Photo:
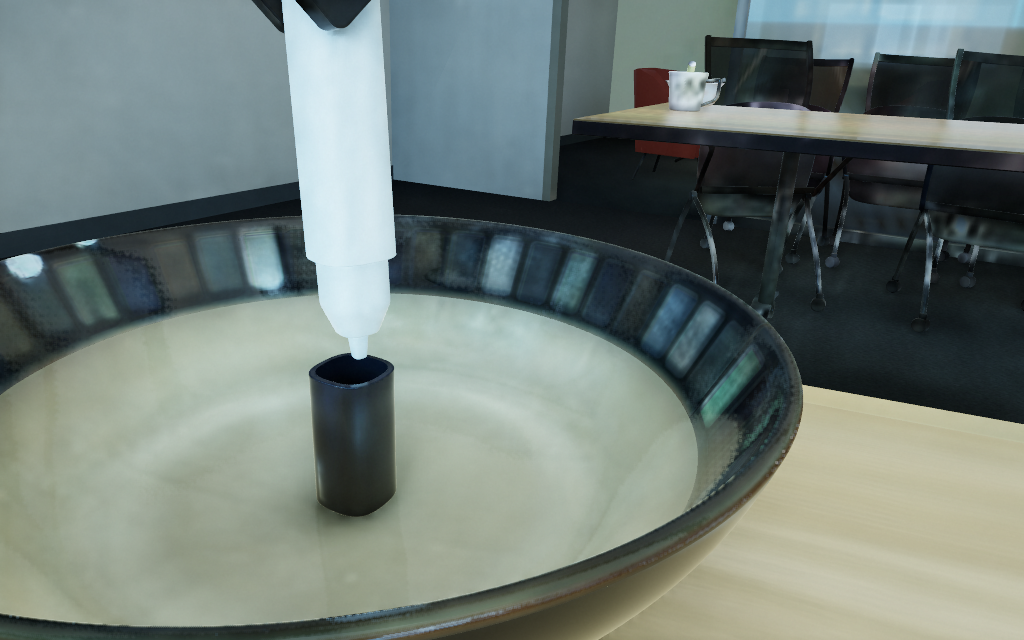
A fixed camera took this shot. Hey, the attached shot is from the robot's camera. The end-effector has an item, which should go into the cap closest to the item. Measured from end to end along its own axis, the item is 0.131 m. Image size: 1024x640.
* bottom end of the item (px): (359, 358)
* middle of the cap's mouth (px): (352, 369)
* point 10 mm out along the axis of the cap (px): (350, 330)
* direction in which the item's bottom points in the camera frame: [0.00, 0.94, 0.33]
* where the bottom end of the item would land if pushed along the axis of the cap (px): (360, 367)

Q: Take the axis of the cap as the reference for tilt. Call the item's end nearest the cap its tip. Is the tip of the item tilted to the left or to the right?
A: The tip is tilted to the right.

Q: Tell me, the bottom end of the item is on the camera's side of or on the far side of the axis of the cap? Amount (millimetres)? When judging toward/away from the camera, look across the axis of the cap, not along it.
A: far side, 0.6 mm

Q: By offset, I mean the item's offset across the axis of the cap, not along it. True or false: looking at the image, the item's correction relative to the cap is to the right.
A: False

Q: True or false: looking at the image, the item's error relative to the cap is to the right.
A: True

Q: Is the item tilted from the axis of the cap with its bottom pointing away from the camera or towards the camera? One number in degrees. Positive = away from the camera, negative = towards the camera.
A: -1

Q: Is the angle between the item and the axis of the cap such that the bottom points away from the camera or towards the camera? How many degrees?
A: towards, 1°
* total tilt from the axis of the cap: 3°
